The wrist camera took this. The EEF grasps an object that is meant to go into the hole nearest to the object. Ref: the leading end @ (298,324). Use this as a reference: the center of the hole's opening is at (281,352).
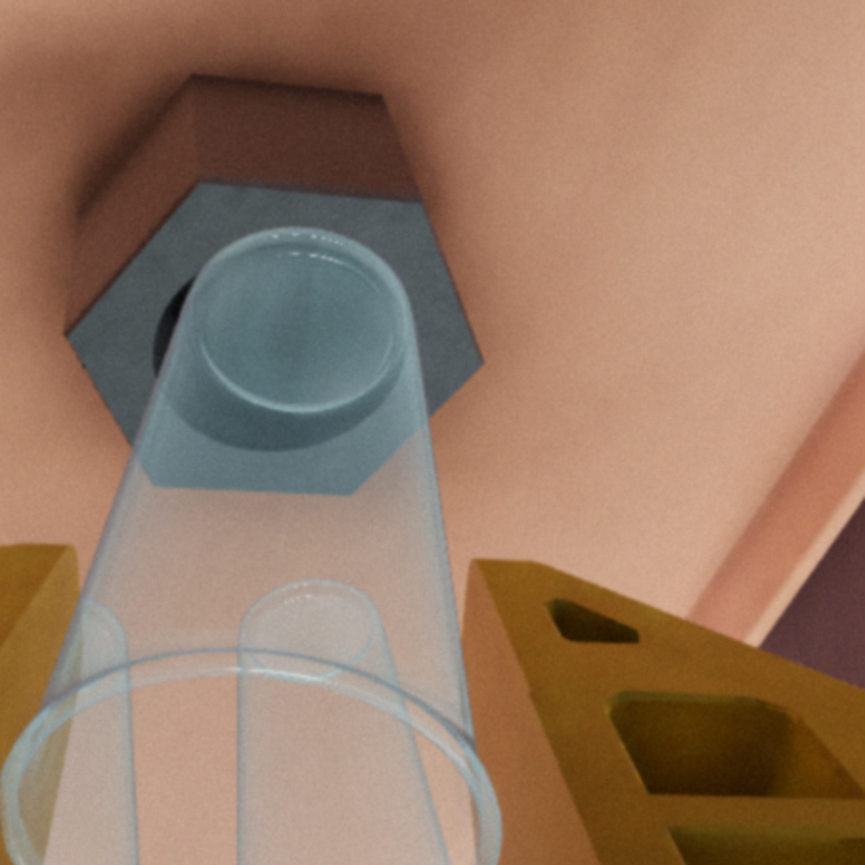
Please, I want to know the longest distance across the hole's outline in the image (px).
256

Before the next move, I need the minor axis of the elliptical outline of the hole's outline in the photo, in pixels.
206

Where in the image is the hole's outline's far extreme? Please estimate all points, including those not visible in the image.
(298,449)

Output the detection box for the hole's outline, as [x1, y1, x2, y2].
[152, 243, 406, 451]

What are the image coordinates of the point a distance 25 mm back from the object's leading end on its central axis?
(281,499)

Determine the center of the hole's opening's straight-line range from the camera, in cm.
14.1 cm

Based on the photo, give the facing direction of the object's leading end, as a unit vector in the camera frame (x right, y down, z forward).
[0.04, -0.47, 0.88]

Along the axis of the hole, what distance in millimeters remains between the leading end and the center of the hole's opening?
10.5 mm

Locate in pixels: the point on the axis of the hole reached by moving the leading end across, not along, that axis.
(290,411)

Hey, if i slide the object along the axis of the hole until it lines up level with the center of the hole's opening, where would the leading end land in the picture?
(289,269)

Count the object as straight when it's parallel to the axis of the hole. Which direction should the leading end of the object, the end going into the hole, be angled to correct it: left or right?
left

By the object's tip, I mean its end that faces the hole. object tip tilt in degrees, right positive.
9

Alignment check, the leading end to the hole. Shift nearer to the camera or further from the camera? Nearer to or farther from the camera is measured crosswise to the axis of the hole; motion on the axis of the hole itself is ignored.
Further
